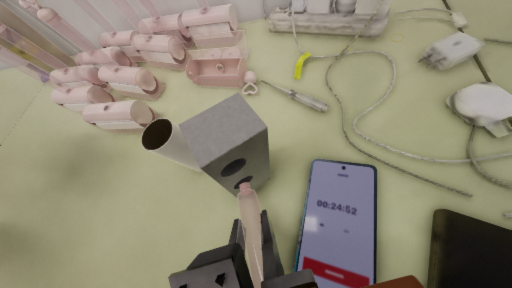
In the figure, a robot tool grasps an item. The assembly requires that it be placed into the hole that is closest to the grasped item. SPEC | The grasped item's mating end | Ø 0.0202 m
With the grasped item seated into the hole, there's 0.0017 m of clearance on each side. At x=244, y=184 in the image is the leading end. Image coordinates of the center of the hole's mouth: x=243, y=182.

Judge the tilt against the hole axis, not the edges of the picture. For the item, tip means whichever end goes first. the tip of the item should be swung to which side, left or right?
left
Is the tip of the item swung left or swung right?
It's swung right.
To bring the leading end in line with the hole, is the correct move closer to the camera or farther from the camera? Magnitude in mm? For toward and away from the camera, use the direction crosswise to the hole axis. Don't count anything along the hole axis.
Hard to tell from this view: probably between 2.0 mm closer and 13.0 mm farther. A closer look or another angle would help.
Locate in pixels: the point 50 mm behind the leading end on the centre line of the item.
x=255, y=236
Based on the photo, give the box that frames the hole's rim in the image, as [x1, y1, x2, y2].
[233, 175, 252, 189]
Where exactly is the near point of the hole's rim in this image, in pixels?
x=241, y=179
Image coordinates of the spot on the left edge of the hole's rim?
x=234, y=188
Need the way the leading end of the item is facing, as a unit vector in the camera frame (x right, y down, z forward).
[-0.24, -0.80, 0.54]
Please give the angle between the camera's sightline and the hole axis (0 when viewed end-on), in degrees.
73°
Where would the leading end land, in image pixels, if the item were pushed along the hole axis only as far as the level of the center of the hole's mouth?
x=243, y=182
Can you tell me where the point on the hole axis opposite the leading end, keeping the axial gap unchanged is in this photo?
x=244, y=184
